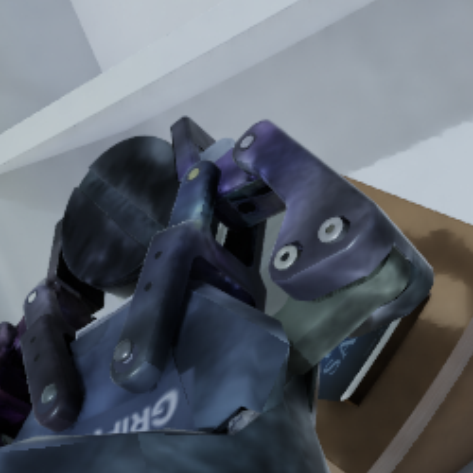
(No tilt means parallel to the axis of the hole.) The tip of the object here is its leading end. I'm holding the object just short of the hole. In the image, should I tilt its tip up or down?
Down
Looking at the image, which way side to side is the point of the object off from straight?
Right
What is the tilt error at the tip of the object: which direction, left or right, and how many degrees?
Right, 3°
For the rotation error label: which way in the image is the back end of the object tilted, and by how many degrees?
Left, 3°
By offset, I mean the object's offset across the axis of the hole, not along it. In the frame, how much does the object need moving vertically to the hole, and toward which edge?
2 mm, toward the bottom edge
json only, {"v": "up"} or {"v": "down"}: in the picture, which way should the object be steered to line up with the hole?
{"v": "down"}
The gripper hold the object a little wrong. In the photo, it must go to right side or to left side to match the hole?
Right side
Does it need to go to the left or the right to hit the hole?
right
